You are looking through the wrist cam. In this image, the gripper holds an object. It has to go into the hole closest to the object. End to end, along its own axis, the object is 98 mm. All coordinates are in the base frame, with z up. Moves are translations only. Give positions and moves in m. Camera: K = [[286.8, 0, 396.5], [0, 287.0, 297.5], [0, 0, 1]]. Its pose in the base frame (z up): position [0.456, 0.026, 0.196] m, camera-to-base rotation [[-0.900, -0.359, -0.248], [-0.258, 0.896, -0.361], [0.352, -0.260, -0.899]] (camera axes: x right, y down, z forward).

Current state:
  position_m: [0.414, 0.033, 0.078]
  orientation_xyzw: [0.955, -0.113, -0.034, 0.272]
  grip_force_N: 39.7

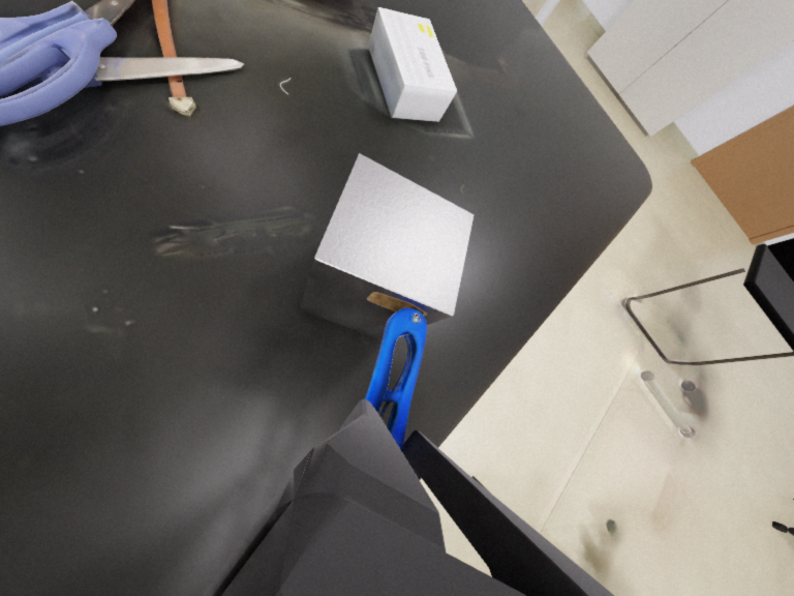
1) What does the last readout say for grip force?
39.7 N

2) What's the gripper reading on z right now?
0.078 m
